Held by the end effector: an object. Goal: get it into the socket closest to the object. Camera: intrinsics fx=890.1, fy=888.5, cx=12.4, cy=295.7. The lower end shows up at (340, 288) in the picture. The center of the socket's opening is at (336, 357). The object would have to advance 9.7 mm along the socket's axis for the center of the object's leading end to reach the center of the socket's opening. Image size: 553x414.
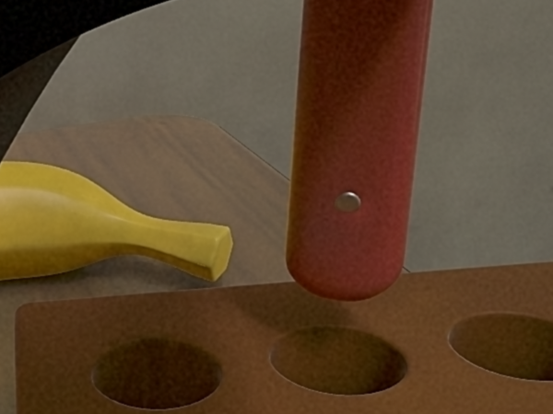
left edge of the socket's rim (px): (269, 351)
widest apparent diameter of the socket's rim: 138 px
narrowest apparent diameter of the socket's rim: 67 px
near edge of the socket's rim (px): (333, 394)
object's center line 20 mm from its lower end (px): (351, 171)
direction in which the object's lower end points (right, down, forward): [0.12, 0.83, 0.55]
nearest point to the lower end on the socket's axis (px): (341, 302)
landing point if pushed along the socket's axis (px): (336, 342)

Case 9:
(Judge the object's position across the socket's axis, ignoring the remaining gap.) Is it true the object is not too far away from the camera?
No

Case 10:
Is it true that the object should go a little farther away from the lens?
No

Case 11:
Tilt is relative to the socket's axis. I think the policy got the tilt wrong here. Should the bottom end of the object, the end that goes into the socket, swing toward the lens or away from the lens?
toward

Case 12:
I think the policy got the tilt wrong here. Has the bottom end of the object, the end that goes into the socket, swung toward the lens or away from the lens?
away
